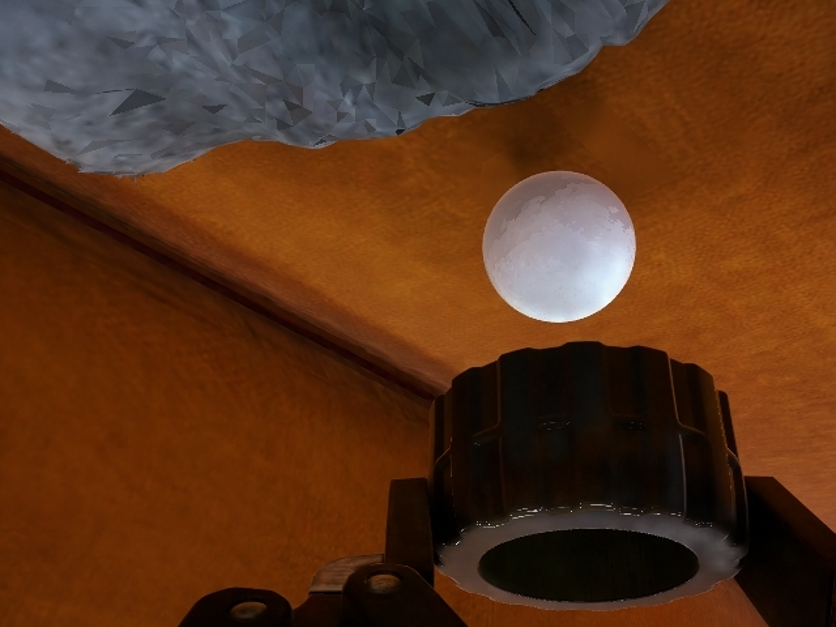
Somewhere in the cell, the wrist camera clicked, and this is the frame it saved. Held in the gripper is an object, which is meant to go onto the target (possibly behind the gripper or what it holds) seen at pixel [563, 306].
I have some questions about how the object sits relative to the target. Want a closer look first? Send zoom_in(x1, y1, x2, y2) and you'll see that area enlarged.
zoom_in(340, 217, 750, 627)
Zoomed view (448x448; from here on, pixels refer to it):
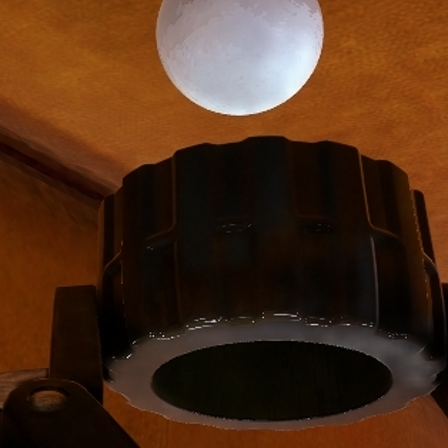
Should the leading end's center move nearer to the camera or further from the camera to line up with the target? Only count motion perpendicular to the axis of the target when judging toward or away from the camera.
further
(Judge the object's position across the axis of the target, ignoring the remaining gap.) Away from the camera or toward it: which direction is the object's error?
Toward the camera.
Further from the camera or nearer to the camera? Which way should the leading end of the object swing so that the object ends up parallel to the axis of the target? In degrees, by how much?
nearer, 1°
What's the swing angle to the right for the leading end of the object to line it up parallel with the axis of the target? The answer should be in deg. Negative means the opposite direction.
0
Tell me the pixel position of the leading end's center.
(256, 221)
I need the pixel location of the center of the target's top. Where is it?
(244, 98)
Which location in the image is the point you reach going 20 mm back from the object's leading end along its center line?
(264, 320)
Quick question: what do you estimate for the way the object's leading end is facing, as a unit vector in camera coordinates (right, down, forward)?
[0.05, -0.81, 0.59]
